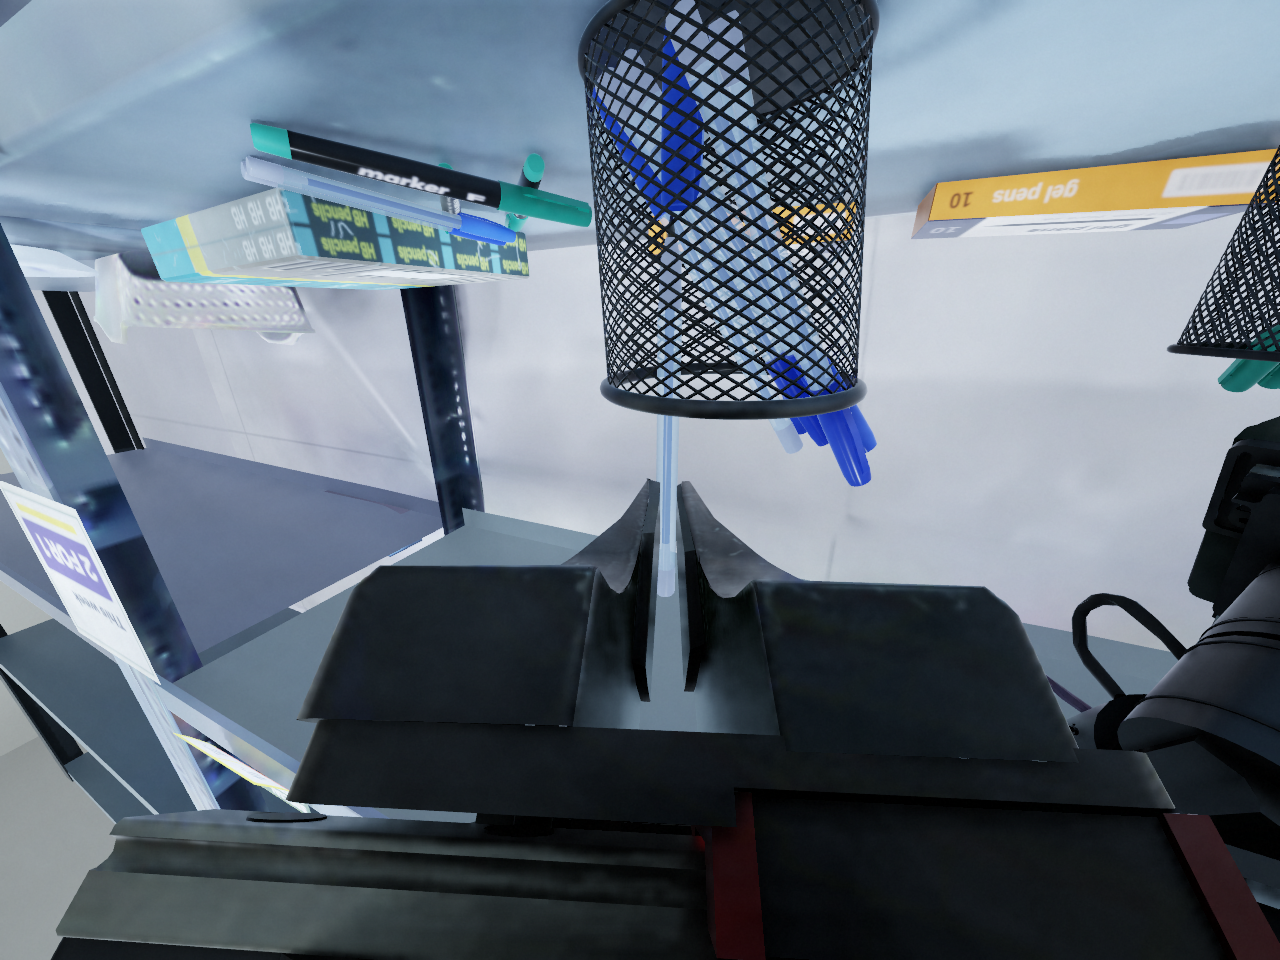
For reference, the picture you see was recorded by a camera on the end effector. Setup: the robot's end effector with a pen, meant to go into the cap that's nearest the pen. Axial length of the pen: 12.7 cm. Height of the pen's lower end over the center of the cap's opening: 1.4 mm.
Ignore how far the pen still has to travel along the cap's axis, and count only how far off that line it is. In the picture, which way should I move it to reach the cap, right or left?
right
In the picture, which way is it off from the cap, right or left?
left
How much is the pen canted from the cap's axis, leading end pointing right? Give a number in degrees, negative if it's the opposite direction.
0.9
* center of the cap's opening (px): [678, 208]
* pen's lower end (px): [671, 213]
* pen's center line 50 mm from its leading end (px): [668, 392]
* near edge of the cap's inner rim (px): [678, 205]
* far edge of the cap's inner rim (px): [678, 210]
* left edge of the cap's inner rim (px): [664, 208]
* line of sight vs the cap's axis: 79.6 deg
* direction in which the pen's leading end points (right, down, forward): [-0.01, -0.93, -0.36]
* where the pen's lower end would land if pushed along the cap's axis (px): [671, 208]
